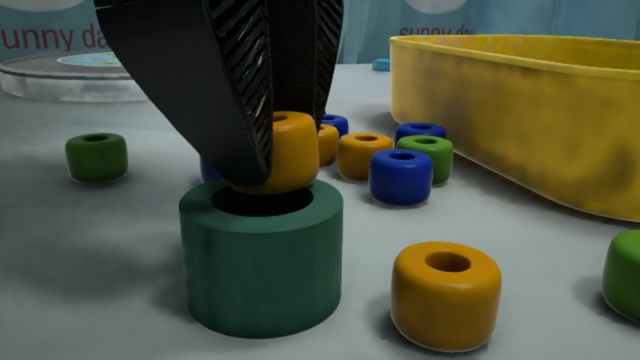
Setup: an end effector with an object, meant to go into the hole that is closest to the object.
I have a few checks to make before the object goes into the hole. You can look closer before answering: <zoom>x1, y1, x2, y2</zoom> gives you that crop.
<zoom>180, 110, 380, 310</zoom>
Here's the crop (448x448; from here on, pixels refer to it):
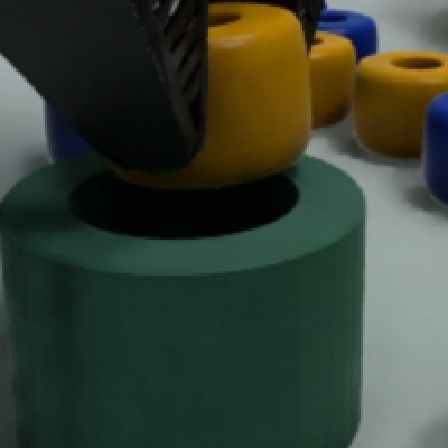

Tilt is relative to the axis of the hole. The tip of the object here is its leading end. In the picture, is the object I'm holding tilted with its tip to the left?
No

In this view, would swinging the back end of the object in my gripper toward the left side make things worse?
Yes

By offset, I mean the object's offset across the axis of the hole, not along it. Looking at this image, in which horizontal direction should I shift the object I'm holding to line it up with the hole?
To the left.

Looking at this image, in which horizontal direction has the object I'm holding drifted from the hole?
To the right.

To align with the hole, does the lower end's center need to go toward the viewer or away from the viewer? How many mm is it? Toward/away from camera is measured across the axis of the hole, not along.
Toward, 9.4 mm

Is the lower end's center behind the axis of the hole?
Yes

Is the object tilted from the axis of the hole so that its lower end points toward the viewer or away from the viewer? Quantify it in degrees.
Toward, 1.7°

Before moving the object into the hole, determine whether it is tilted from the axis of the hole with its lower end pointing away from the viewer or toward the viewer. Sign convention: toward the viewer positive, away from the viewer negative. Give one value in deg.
+1.7

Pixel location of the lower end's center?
(210, 160)

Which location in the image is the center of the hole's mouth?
(184, 195)

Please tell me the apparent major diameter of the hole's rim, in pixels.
232 px

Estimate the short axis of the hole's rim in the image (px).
82 px

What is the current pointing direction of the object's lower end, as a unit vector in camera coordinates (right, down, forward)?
[0.07, 0.95, 0.30]

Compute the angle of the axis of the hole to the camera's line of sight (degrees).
69.4°

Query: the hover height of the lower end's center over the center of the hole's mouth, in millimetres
1.3 mm

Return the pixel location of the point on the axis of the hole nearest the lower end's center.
(184, 185)

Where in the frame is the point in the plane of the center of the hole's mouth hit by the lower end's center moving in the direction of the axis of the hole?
(210, 169)
